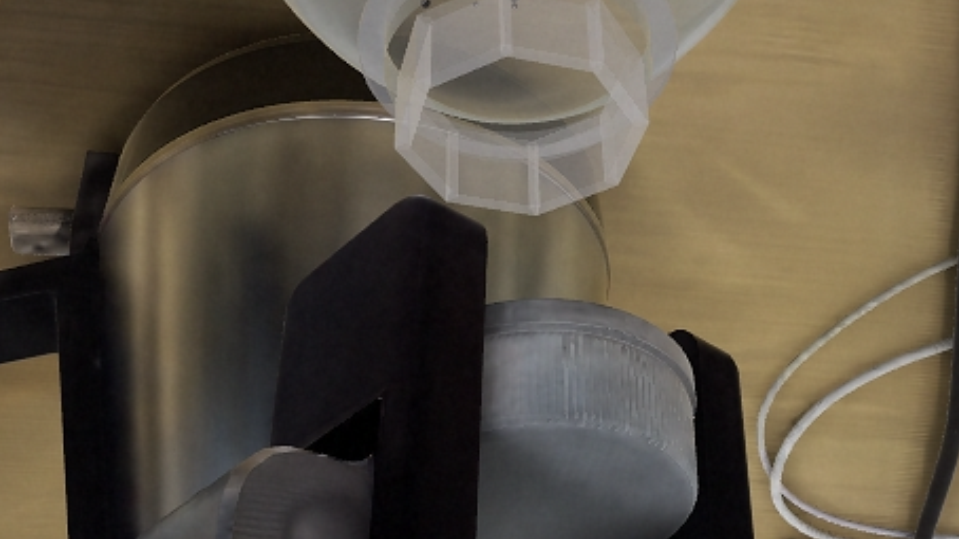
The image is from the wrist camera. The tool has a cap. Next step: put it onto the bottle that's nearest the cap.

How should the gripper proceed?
Move the cap 14.0 mm towards the camera. Then guide it straight on.
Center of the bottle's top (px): [521, 136]
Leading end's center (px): [536, 391]
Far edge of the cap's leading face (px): [539, 471]
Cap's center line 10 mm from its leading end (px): [540, 487]
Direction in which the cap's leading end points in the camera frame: [-0.05, -0.77, 0.63]
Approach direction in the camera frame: [-0.05, -0.78, 0.62]
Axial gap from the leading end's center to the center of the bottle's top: 18.7 mm
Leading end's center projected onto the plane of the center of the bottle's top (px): [530, 230]
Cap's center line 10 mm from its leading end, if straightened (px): [540, 488]
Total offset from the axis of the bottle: 14.0 mm
